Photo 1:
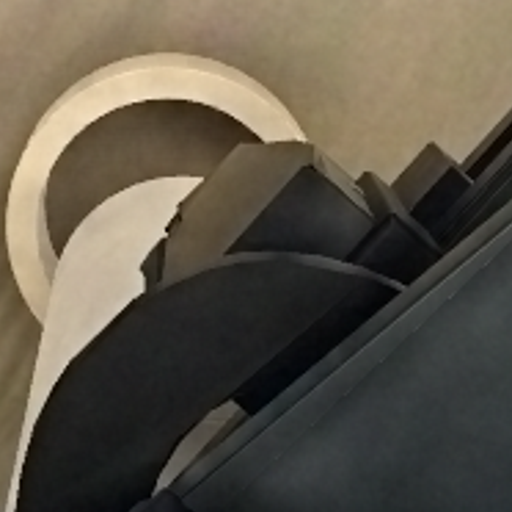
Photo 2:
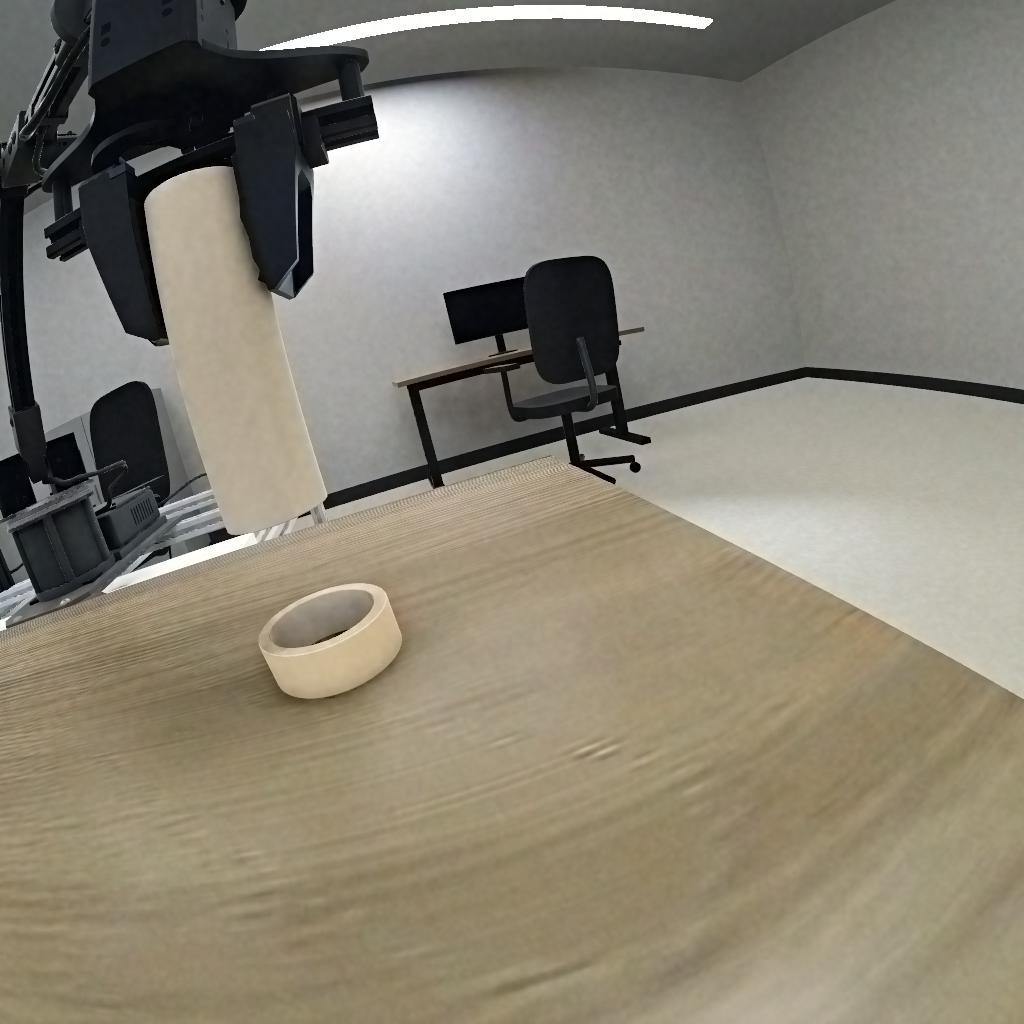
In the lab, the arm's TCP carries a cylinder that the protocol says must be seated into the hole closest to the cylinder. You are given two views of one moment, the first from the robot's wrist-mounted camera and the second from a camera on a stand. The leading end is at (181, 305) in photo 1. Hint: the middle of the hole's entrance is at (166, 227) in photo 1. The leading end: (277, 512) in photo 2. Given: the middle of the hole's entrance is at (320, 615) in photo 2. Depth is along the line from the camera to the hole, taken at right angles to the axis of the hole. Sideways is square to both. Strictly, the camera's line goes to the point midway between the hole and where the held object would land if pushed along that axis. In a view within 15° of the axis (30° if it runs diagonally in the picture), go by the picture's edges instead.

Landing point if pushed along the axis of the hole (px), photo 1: (182, 242)

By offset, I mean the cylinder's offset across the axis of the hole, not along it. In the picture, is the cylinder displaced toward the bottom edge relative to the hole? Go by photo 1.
Yes

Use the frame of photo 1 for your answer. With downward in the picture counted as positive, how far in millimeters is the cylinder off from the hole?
+2 mm
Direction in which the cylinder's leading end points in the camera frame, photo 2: [0.22, 0.92, 0.33]
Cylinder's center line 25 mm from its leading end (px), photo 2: (248, 422)
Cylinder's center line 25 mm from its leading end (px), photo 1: (184, 366)

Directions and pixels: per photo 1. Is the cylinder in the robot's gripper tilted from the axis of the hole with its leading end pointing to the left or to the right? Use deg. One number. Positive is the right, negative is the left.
-1

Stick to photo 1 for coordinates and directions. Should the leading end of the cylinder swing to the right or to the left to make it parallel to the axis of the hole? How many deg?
1° right
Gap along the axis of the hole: 33 mm
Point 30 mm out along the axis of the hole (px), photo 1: (164, 281)

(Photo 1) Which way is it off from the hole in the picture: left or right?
Right

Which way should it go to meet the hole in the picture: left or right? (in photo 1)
Left
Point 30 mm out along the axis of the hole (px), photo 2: (283, 520)
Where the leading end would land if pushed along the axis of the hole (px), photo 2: (319, 620)
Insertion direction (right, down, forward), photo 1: [0.01, -0.13, 0.99]

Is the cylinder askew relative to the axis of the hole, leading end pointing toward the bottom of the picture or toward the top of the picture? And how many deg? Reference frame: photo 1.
0°

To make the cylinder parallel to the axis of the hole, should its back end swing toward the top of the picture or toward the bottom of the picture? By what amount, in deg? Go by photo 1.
0°

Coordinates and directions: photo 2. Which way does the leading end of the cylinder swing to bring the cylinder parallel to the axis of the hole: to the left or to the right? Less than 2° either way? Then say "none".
none
